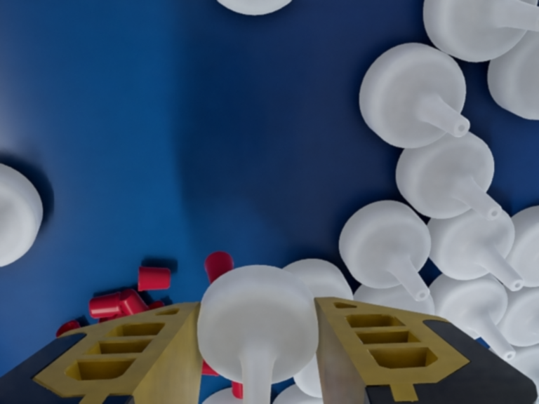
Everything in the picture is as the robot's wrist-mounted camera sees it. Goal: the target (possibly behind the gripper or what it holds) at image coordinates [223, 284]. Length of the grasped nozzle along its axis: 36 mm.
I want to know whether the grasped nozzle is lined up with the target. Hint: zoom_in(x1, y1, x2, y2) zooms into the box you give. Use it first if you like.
zoom_in(170, 234, 340, 404)
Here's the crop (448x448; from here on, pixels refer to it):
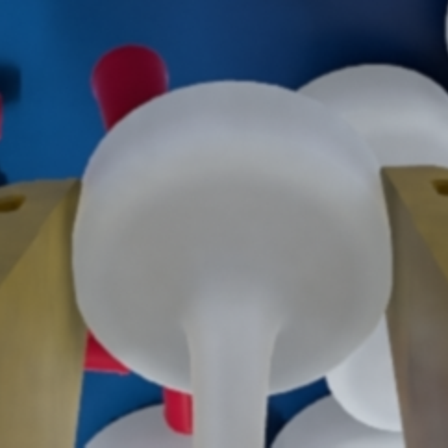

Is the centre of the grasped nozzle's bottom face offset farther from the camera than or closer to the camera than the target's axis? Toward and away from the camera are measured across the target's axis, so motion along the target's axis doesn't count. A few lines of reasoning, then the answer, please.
Leading end at [233, 209], target at [141, 132]
Gap along the axis ≈ 6.1 mm
Pushed straight on, it lands at [223, 174]
Its miss has a component of 61.9 px farther from the camera
Scale that way ≈ 7.52 px/mm
Offset = 61.9 / 7.52 = 8.2 mm
So: Farther

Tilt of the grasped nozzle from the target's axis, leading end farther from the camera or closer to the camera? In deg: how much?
3 degrees farther

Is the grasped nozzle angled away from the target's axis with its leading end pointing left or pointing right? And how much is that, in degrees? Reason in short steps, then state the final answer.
Leading end at [233, 209]
30 mm back along its center line: [228, 431]
If it were straight, that would be at [298, 432]
The difference has a component of 67.4 px left
At about 11.78 px/mm, that's 67.4 / 11.78 = 5.7 mm
Its back end leans asin(5.7 / 30) = 11° that way, so its leading end points right
So: 11 degrees right
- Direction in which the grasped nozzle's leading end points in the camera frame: [0.00, -0.44, 0.90]
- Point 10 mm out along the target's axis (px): [154, 191]
